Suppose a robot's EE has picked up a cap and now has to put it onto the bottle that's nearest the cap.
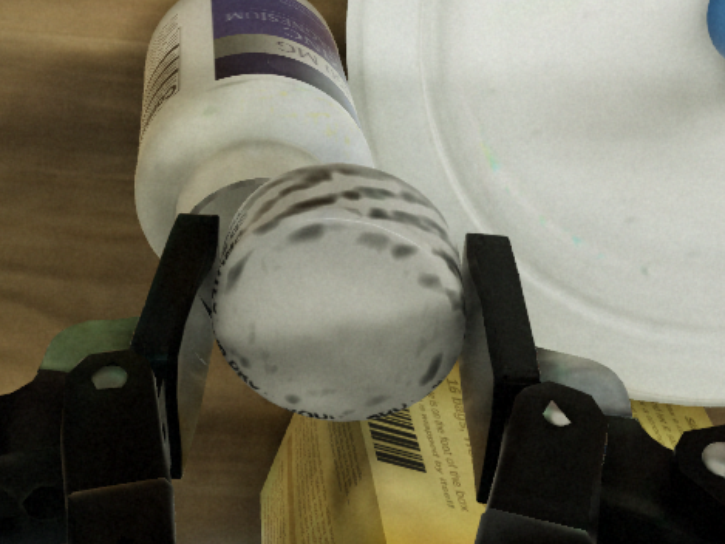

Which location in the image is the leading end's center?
(341, 259)
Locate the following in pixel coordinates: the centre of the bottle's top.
(263, 256)
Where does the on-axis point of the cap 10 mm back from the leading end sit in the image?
(338, 295)
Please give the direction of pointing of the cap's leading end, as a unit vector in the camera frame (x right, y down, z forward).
[0.09, -0.38, 0.92]
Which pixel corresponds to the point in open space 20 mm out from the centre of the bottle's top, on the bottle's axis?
(271, 330)
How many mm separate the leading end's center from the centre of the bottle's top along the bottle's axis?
7 mm
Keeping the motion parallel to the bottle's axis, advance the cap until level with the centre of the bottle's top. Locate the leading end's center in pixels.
(336, 237)
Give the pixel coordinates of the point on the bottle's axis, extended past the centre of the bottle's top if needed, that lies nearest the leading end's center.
(265, 279)
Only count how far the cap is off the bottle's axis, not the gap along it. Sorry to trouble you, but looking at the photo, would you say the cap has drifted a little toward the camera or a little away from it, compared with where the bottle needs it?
toward
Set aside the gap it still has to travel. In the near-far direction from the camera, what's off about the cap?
It's too near the camera.
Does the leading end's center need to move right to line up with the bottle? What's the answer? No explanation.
No
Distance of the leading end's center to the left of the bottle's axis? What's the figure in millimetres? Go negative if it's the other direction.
-13
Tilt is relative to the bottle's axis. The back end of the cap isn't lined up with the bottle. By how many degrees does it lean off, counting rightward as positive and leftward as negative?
-10°
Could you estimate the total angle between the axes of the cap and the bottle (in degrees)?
10
